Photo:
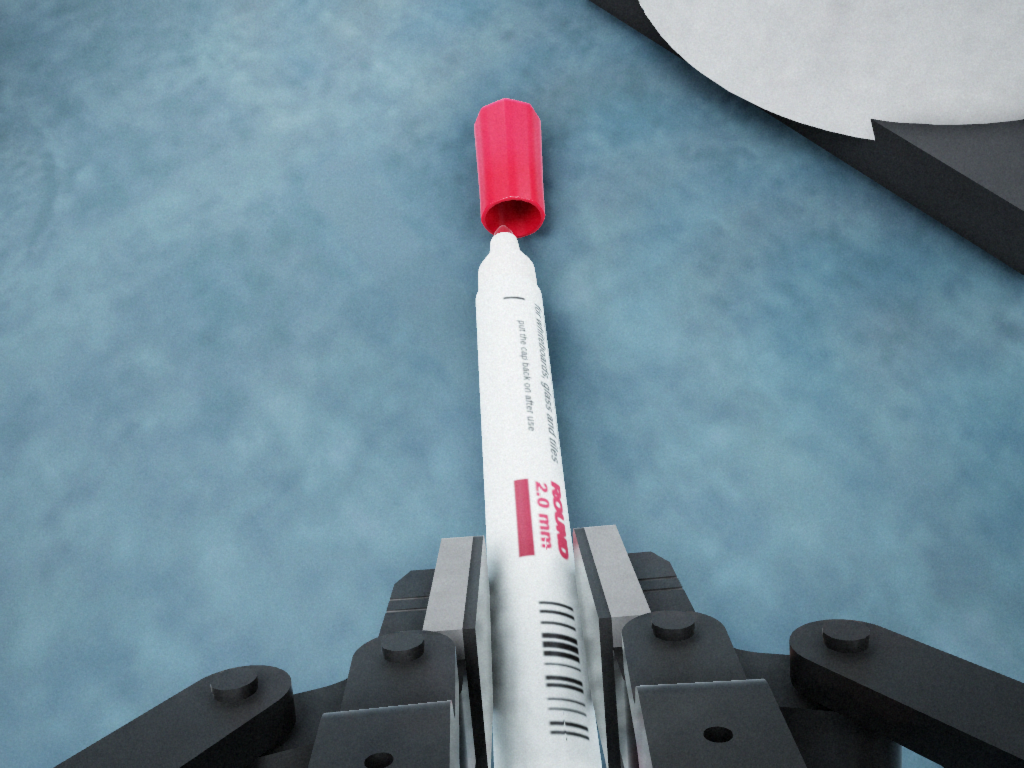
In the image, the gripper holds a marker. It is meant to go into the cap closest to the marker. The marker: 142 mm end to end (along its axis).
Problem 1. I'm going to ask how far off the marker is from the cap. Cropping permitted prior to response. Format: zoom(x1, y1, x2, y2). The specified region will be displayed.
zoom(380, 150, 560, 330)
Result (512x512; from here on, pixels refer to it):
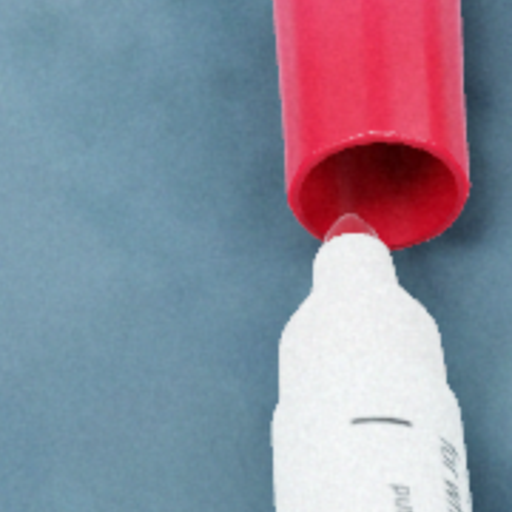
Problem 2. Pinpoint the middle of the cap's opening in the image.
(378, 195)
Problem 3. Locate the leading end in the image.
(349, 221)
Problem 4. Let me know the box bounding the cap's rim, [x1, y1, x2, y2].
[299, 142, 457, 246]
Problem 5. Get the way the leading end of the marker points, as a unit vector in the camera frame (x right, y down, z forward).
[-0.06, -0.71, 0.70]
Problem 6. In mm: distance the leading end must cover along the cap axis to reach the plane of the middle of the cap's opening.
2.5 mm
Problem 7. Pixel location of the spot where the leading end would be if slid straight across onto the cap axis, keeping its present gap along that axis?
(380, 218)
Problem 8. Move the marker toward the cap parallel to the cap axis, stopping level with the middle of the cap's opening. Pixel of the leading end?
(348, 198)
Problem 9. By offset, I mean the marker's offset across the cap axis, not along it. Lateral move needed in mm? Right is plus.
2.6 mm
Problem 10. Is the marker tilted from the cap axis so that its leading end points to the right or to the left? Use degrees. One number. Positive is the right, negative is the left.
-1
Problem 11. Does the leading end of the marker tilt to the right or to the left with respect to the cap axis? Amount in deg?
1 degree left
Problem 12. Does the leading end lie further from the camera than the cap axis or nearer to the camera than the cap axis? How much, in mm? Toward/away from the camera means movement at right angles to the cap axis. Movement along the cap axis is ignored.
0.1 mm further
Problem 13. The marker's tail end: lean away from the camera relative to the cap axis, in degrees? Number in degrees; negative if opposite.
-14
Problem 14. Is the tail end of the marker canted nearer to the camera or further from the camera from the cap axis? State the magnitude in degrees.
14 degrees nearer
